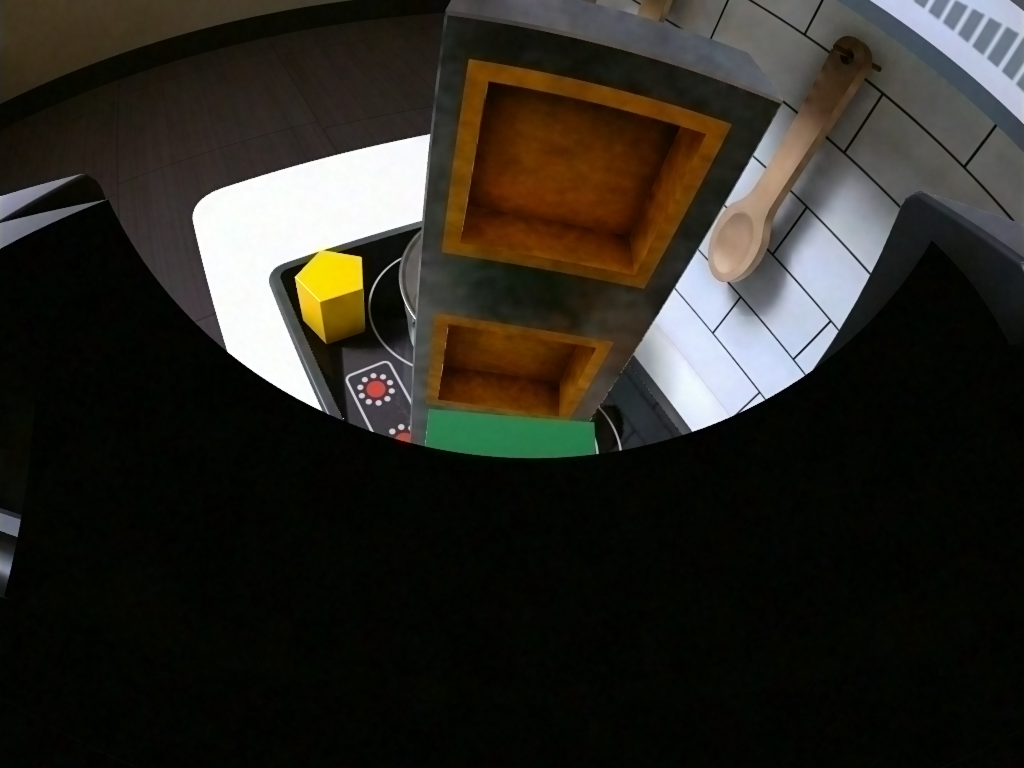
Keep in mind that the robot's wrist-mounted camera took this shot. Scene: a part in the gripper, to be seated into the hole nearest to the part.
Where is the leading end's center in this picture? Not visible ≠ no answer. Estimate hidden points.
[504, 447]
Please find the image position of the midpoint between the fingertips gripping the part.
[502, 468]
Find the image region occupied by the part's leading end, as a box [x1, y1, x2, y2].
[429, 408, 594, 475]
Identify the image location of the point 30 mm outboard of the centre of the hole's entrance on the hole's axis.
[503, 471]
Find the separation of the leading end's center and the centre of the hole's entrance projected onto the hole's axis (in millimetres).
25 mm
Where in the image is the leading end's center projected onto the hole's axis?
[504, 455]
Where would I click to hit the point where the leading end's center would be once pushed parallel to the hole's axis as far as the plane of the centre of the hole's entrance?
[510, 366]
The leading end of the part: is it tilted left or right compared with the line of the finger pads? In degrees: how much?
Can't tell exactly from this view: probably between 23° left and 5° right. A closer look or another angle would help.
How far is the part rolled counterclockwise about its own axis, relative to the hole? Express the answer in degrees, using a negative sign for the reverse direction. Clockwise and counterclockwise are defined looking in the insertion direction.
4
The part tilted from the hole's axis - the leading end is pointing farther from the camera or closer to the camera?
closer
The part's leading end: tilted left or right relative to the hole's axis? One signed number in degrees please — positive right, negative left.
-1
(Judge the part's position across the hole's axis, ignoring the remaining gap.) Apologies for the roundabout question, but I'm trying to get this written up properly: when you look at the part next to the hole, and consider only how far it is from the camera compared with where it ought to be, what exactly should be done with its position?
Move it farther from the camera
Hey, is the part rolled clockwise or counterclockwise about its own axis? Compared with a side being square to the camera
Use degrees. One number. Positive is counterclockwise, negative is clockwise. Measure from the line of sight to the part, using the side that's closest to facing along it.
-5
